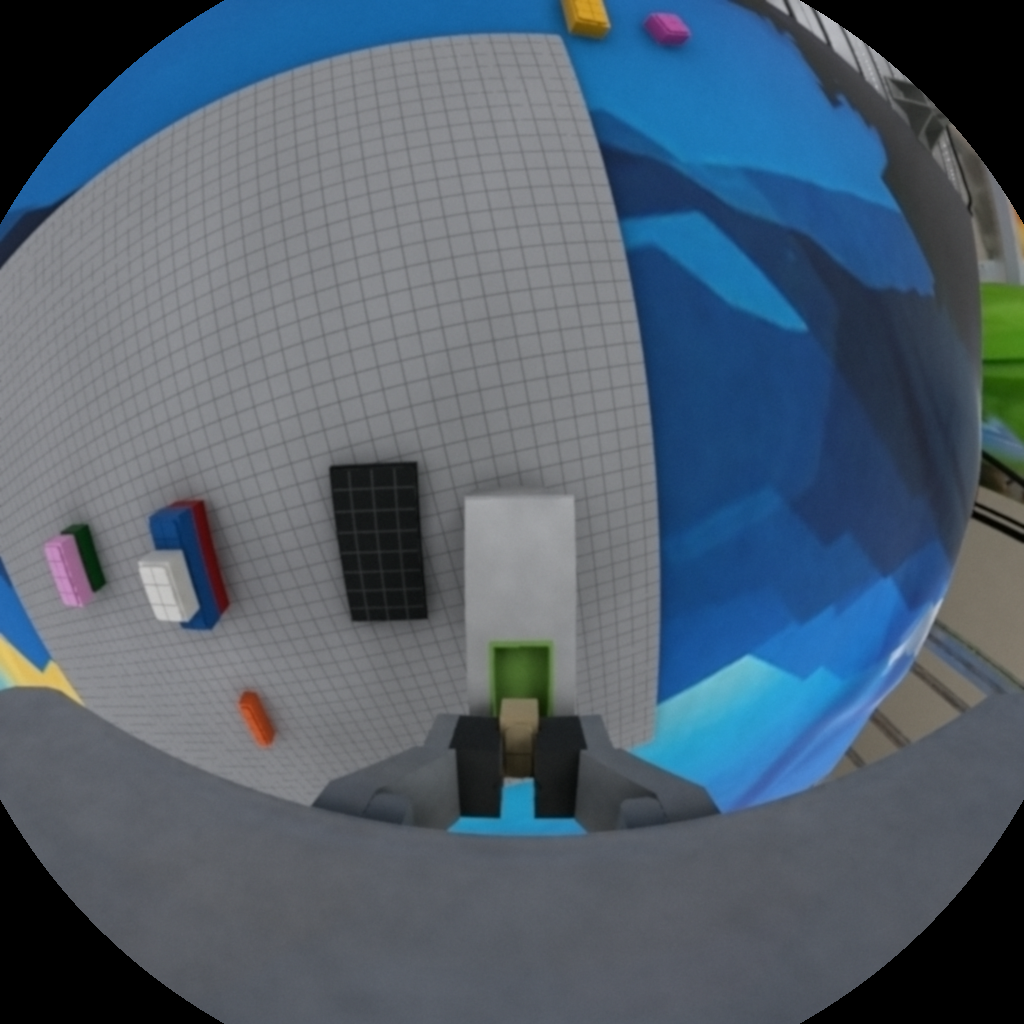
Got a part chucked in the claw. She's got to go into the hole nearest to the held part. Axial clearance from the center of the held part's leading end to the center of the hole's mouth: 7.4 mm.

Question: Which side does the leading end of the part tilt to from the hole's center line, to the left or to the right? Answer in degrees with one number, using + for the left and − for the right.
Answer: -1
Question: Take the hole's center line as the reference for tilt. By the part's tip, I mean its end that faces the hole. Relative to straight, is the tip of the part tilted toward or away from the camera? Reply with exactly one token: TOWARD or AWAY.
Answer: TOWARD
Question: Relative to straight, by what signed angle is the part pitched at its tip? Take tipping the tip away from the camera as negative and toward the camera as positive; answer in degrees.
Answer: +5°
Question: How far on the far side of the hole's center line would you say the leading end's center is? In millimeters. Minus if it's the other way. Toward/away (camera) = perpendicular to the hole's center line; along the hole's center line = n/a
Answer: 8
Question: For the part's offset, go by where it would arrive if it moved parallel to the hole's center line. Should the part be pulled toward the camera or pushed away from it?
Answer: pulled
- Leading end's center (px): x=519, y=728
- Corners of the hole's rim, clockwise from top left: x=492, y=646, x=549, y=645, x=549, y=728, x=494, y=728
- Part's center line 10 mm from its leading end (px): x=518, y=750
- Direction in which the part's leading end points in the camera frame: [0.04, 0.05, 1.00]
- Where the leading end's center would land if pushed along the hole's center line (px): x=519, y=717
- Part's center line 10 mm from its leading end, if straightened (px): x=519, y=747
